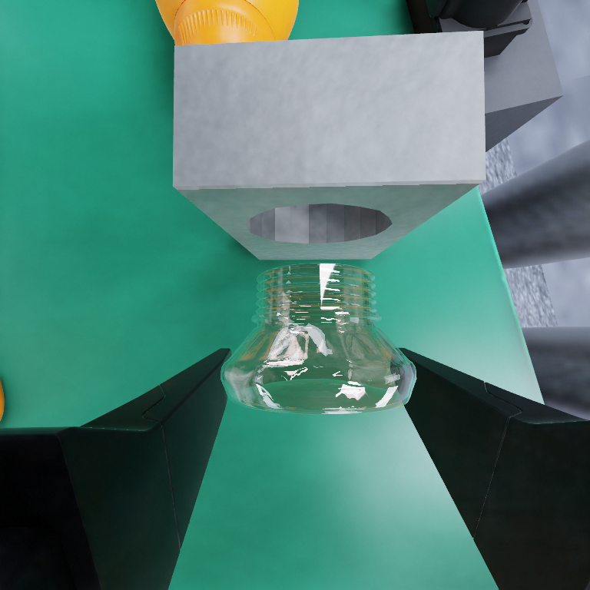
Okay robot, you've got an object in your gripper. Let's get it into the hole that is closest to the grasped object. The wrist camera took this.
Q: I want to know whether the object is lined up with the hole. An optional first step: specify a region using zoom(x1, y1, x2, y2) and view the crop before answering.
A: zoom(220, 100, 520, 400)
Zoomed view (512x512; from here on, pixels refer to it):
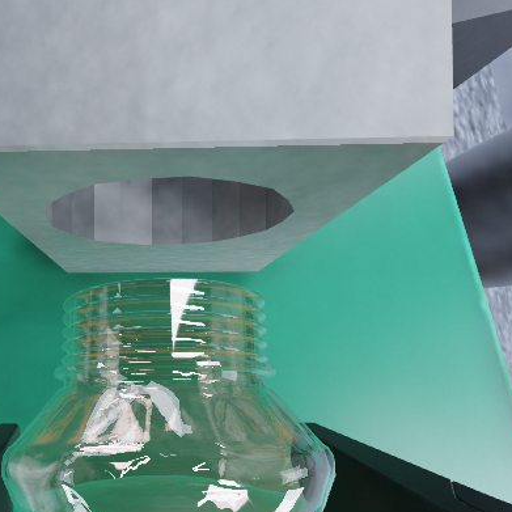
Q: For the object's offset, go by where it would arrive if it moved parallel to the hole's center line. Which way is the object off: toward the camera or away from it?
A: Toward the camera, 3.9 mm.
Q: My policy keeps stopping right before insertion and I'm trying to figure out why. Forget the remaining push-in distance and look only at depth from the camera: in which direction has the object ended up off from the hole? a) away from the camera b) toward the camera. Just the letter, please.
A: b
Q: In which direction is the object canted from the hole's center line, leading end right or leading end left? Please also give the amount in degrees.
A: 1° left
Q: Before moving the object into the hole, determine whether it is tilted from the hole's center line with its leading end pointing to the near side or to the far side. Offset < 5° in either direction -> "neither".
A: Far side
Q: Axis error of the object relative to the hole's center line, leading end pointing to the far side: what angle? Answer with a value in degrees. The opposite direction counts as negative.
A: 10
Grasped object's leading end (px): (162, 306)
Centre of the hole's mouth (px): (166, 219)
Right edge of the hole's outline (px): (290, 217)
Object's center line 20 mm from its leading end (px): (163, 396)
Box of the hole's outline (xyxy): [45, 176, 292, 245]
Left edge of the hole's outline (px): (46, 221)
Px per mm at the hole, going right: 4.3
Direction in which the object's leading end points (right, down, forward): [0.00, -0.98, 0.20]
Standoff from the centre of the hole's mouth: 20.5 mm
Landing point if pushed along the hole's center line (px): (162, 214)
